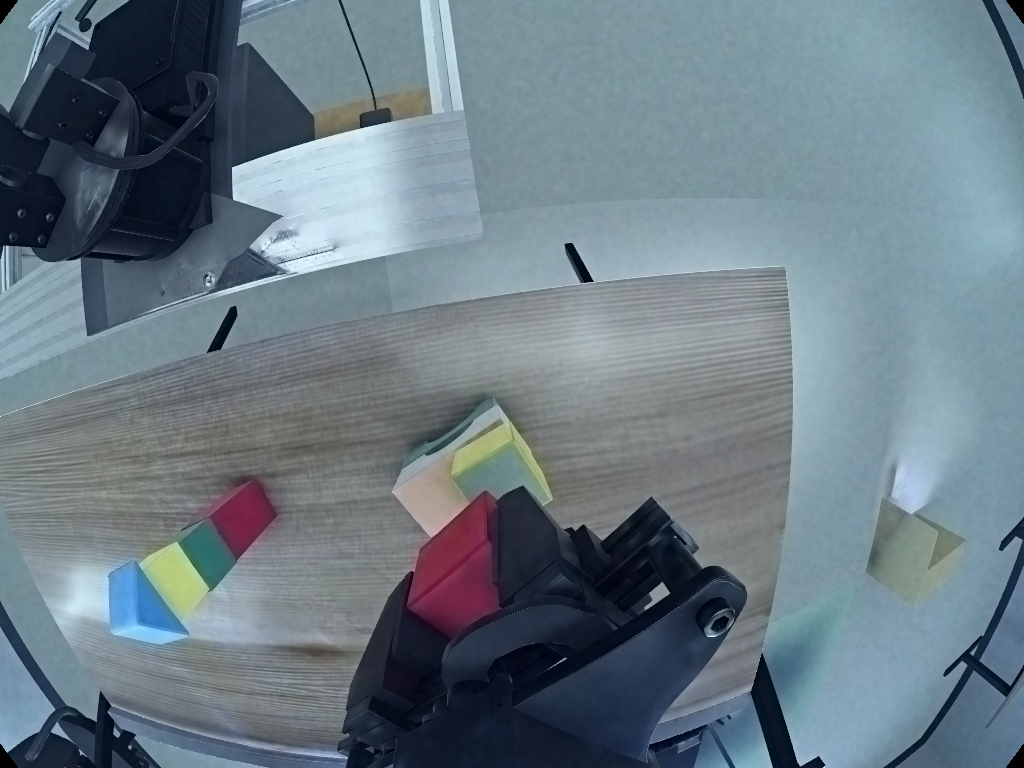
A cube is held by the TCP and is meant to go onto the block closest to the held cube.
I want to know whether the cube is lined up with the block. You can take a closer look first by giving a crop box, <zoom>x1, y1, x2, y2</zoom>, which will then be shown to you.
<zoom>340, 390, 640, 690</zoom>
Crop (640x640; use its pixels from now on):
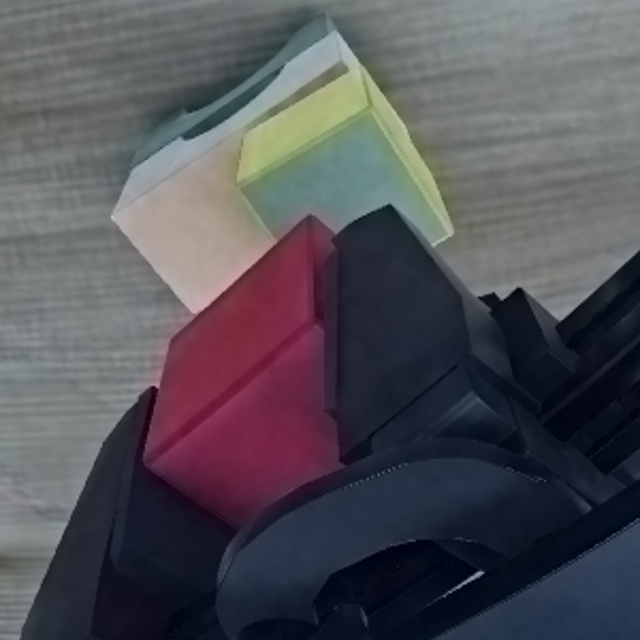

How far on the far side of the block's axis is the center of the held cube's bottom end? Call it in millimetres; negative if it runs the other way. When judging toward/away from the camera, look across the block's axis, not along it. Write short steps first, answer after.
Leading end at (307, 336), block at (345, 213)
Gap along the axis ≈ 33.1 mm
Pushed straight on, it lands at (305, 241)
Its miss has a component of 25.7 px farther from the camera
Scale that way ≈ 5.03 px/mm
Offset = 25.7 / 5.03 = 5.1 mm
Answer: 5.1

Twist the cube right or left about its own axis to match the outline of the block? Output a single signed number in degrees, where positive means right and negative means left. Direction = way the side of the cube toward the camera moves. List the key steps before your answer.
Across its leading end, its midline runs from (238, 395) to (382, 271)
Matched to the block, that would run from (222, 380) to (397, 287)
So it's rolled about 14° left
Answer: 14

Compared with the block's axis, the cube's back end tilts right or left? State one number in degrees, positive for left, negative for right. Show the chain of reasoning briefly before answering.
Leading end at (307, 336)
20 mm back along its center line: (310, 415)
If it were straight, that would be at (310, 414)
The difference has a component of 0.5 px left
At about 7.82 px/mm, that's 0.5 / 7.82 = 0.1 mm
Its back end leans asin(0.1 / 20) = 0° that way
Answer: 0
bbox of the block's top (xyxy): [230, 103, 457, 312]
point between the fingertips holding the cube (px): (302, 367)
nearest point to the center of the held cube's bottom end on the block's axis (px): (357, 302)
